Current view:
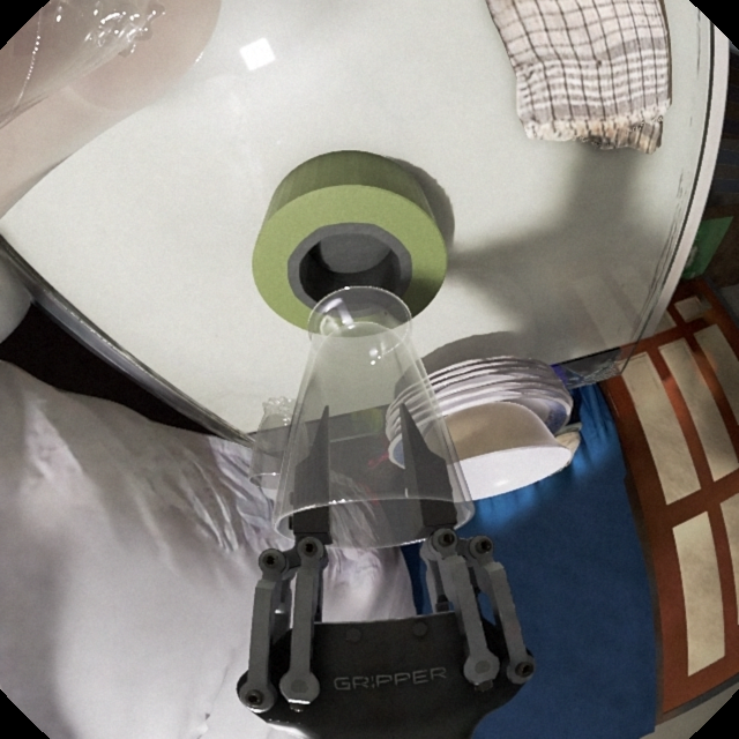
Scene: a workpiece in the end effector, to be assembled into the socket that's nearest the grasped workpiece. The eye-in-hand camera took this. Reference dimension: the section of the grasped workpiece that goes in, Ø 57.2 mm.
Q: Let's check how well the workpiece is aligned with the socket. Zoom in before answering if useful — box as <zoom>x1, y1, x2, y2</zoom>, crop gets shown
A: <zoom>50, 160, 470, 580</zoom>
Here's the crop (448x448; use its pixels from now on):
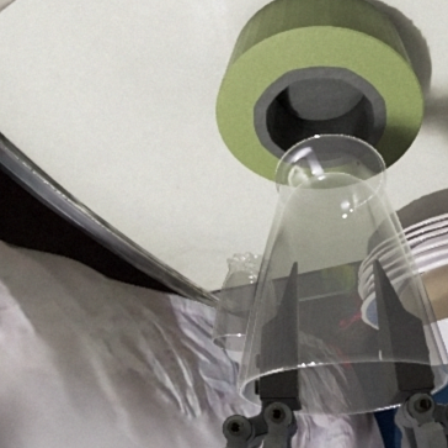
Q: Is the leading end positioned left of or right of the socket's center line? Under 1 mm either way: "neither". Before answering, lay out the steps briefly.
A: Leading end at [330, 177], socket at [320, 122]
Gap along the axis ≈ 30.9 mm
Pushed straight in, it lands at [328, 137]
Its miss has a component of 7.7 px right
Scale that way ≈ 1.79 px/mm
Offset = 7.7 / 1.79 = 4.3 mm
=> right
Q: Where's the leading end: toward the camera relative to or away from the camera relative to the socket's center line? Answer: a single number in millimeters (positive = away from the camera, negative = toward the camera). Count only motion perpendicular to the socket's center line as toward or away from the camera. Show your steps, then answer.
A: Leading end at [330, 177], socket at [320, 122]
Gap along the axis ≈ 30.9 mm
Pushed straight in, it lands at [328, 137]
Its miss has a component of 14.6 px away from the camera
Scale that way ≈ 1.35 px/mm
Offset = 14.6 / 1.35 = 10.8 mm
=> 10.8
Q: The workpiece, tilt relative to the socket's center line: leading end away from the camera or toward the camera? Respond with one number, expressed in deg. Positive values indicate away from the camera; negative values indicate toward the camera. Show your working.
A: If it were straight, the workpiece would be seen about 48° from end-on
It's seen about 42° from end-on
Its back end leans 48 - 42 = 6° toward the camera, so its leading end points away from the camera
=> 6
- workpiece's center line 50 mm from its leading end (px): [336, 257]
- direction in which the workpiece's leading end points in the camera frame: [-0.07, -0.76, 0.65]
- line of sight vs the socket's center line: 40°
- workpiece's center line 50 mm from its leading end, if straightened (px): [336, 264]
